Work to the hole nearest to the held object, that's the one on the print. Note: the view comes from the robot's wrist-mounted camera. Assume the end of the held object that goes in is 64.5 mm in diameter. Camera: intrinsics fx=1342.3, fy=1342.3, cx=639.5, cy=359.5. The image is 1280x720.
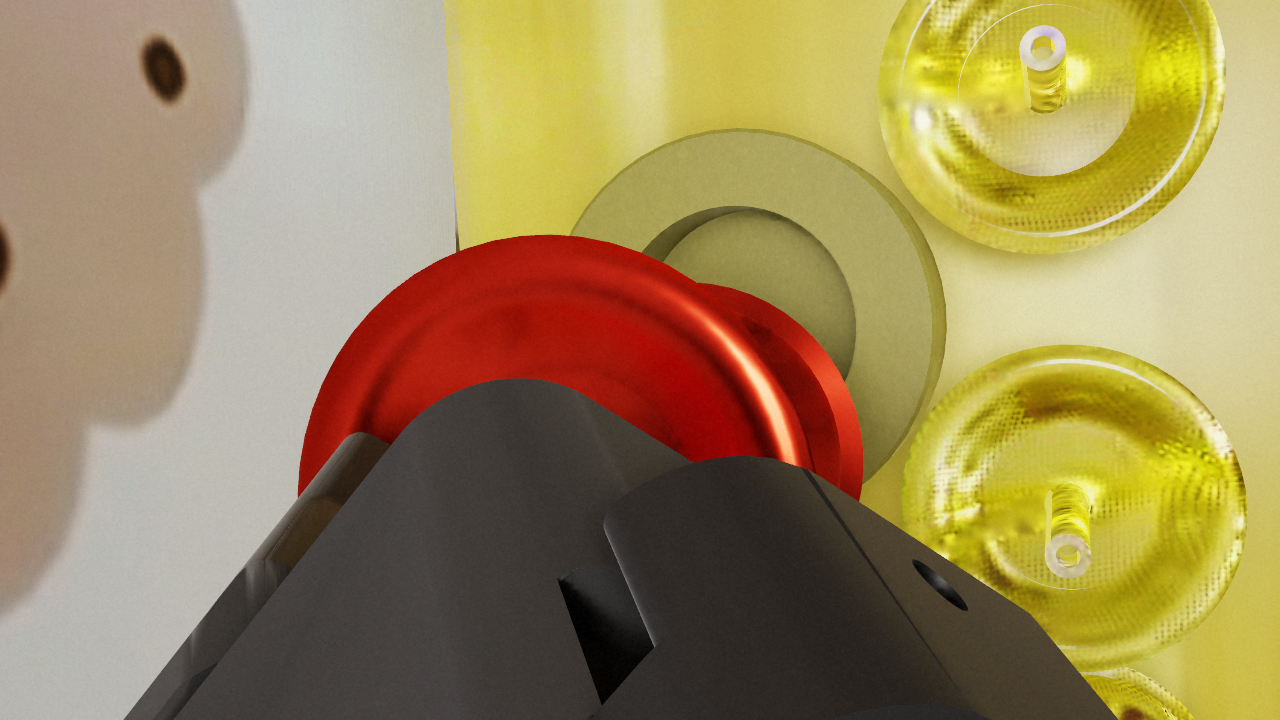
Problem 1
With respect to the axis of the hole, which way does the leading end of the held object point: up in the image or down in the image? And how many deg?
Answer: Down, 2°

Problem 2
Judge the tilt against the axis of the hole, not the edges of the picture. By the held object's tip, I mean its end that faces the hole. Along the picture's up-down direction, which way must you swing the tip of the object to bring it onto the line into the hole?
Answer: Upward

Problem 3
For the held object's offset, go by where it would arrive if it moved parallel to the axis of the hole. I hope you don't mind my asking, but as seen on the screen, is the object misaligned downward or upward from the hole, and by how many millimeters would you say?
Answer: Downward, 19.0 mm

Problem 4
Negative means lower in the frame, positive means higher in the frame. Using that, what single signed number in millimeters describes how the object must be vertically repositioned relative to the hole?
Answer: +19.0 mm

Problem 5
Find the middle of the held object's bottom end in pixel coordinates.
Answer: [689, 457]

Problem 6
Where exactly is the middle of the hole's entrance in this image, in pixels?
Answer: [732, 329]

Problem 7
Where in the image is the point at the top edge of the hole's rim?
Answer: [733, 205]

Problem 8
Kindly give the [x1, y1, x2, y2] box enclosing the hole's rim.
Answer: [617, 206, 855, 451]

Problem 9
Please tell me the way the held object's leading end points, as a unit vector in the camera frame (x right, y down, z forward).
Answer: [0.29, -0.03, 0.96]

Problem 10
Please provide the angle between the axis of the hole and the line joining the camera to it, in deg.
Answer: 14°

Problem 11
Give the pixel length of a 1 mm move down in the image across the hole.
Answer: 3.7

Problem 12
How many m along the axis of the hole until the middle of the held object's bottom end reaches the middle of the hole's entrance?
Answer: Hard to tell when looking along the axis: roughly 0.0950 to 0.1330 m. A side view would help.

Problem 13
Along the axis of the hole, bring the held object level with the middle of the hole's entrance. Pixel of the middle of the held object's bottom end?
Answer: [805, 401]
